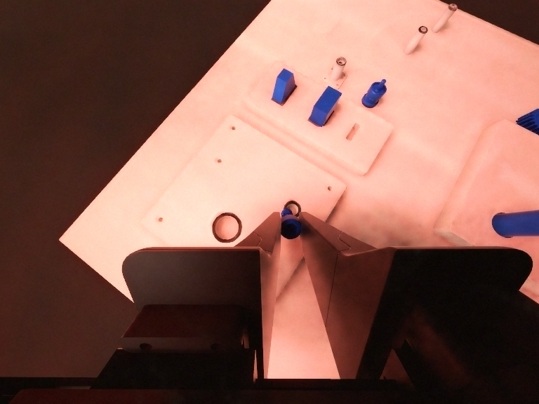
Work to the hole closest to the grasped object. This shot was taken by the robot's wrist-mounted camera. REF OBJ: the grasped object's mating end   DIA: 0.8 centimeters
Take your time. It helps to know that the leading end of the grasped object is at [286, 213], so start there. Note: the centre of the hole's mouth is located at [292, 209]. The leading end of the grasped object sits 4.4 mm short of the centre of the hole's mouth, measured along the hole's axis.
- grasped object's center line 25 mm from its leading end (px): [290, 227]
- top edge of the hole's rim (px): [292, 203]
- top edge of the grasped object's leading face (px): [286, 208]
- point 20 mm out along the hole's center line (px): [296, 204]
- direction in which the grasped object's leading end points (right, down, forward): [0.01, -0.25, 0.97]
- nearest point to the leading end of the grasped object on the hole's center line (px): [293, 208]
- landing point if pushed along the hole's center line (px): [286, 214]
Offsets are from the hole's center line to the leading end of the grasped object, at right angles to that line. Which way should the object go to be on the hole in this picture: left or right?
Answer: right
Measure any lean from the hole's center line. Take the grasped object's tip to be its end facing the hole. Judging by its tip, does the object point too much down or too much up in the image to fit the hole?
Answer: up
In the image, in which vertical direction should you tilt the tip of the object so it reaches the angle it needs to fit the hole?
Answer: Down
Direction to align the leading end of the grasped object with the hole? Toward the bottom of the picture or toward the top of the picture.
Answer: up
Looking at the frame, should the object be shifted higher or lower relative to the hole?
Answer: Higher
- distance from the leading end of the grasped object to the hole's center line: 6.0 mm
